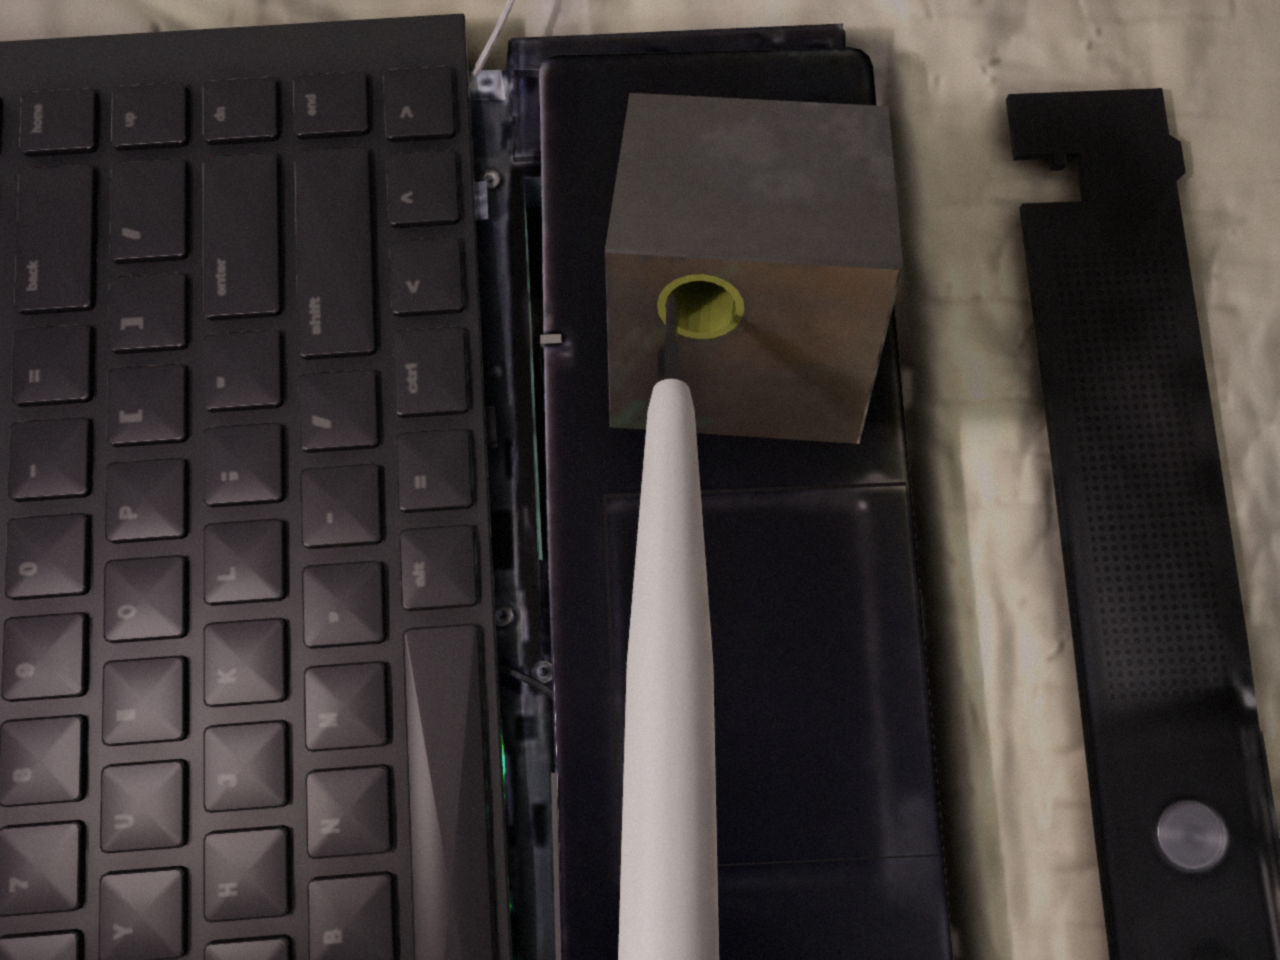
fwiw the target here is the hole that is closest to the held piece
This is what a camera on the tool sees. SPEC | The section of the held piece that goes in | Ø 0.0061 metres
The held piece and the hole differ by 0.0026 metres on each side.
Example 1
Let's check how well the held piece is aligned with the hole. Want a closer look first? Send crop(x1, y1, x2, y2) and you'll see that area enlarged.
crop(470, 160, 810, 500)
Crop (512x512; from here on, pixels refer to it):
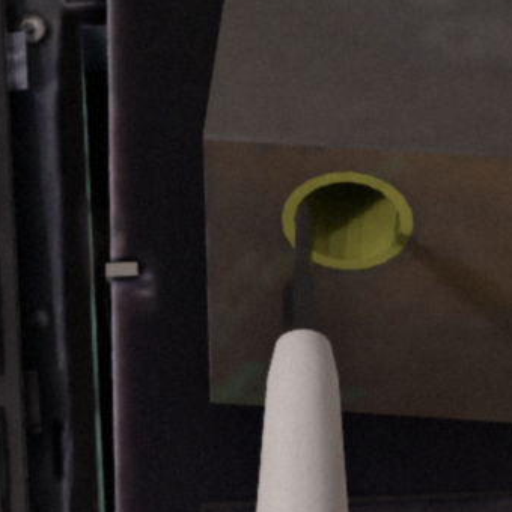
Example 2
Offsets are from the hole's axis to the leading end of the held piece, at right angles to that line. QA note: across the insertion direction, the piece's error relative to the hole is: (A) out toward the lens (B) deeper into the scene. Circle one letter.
A
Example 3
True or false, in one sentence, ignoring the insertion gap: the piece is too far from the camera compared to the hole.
False, it is not too far from the camera.
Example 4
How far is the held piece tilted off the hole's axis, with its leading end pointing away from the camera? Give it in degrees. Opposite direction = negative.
-3
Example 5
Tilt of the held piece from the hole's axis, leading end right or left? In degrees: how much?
4° left
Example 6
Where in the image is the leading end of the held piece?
(303, 201)
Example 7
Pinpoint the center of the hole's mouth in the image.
(347, 222)
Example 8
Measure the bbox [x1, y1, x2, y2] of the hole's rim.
[293, 181, 400, 260]
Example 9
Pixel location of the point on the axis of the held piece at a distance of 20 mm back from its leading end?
(302, 353)
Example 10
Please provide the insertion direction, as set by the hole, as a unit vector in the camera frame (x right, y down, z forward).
[0.08, -0.78, 0.62]
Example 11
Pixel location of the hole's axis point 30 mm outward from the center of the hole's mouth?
(331, 440)
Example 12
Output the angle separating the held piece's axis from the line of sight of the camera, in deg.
45
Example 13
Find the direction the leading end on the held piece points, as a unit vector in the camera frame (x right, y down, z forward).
[0.02, -0.81, 0.58]
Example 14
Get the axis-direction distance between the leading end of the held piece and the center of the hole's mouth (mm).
4.1
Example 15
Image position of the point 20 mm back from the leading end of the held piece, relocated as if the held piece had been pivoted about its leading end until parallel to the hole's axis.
(289, 346)
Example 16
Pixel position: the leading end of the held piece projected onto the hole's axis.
(345, 249)
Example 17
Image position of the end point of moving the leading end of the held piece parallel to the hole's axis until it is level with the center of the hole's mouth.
(306, 173)
